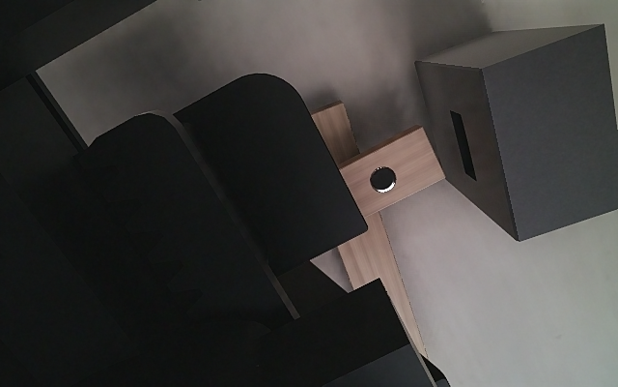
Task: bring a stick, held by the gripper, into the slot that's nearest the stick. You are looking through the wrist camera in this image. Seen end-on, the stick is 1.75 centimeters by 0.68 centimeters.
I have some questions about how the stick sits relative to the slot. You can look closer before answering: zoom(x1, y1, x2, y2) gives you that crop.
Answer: zoom(320, 60, 540, 280)
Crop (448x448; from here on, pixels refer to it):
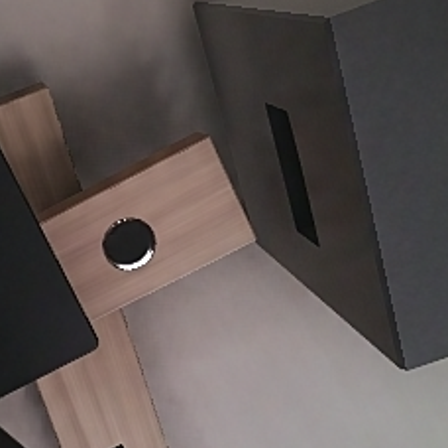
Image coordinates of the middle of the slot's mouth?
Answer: (292, 174)
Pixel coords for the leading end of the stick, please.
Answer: (228, 184)
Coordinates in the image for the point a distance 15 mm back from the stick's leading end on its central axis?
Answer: (137, 230)
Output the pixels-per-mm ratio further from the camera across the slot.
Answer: 2.2
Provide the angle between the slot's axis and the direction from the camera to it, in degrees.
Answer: 74
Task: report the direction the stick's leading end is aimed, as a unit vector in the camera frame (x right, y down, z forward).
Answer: [0.89, -0.45, -0.10]
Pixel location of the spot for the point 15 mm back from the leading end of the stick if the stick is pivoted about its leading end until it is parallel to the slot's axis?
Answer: (132, 218)
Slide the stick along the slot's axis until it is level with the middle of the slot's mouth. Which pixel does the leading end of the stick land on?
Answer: (264, 171)
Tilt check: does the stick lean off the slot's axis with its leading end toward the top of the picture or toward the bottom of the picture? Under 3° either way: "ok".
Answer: up
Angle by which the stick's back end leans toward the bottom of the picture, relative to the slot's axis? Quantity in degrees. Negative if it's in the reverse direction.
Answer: 8
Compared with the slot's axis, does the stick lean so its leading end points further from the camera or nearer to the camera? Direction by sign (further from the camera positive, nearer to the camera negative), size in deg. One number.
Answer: -1
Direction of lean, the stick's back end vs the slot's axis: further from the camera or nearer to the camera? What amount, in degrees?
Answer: 1° further
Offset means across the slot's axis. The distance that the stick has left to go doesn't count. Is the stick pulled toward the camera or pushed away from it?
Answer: pushed
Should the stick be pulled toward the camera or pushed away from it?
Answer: pulled
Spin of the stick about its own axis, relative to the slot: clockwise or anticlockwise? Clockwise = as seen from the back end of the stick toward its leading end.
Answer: anticlockwise
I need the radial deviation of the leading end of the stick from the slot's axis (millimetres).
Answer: 13.0
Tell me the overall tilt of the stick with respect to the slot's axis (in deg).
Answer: 8
